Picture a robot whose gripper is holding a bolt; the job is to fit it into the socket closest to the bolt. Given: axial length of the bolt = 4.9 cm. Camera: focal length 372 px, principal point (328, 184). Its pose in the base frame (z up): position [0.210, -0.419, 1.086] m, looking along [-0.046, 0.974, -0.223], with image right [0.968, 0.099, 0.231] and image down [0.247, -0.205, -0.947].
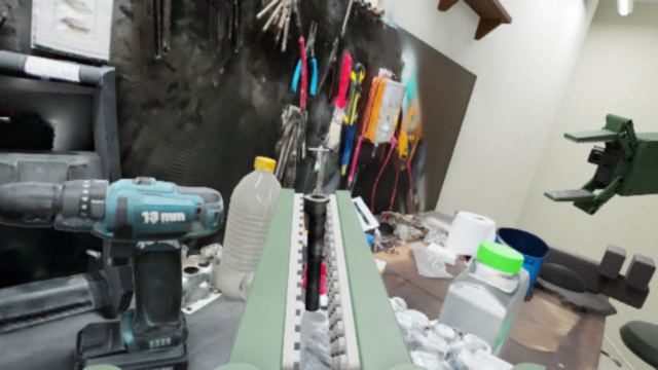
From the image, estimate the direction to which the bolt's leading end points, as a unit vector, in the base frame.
[0.14, 0.21, -0.97]
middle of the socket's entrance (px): (317, 316)
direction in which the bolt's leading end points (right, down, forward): [-0.06, 0.91, 0.42]
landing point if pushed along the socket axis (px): (310, 312)

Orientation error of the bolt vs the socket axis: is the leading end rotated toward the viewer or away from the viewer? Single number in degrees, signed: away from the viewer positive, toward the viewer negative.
+13
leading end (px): (311, 309)

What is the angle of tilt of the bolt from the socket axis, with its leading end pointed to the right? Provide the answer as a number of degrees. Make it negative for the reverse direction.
+8

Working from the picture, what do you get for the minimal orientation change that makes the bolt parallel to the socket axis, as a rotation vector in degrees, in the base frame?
[-12, 8, 0]

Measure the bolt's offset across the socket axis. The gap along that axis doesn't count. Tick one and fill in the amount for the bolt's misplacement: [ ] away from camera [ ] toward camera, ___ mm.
Away from camera, 1.6 mm

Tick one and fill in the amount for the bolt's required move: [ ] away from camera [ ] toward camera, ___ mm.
Toward camera, 1.6 mm
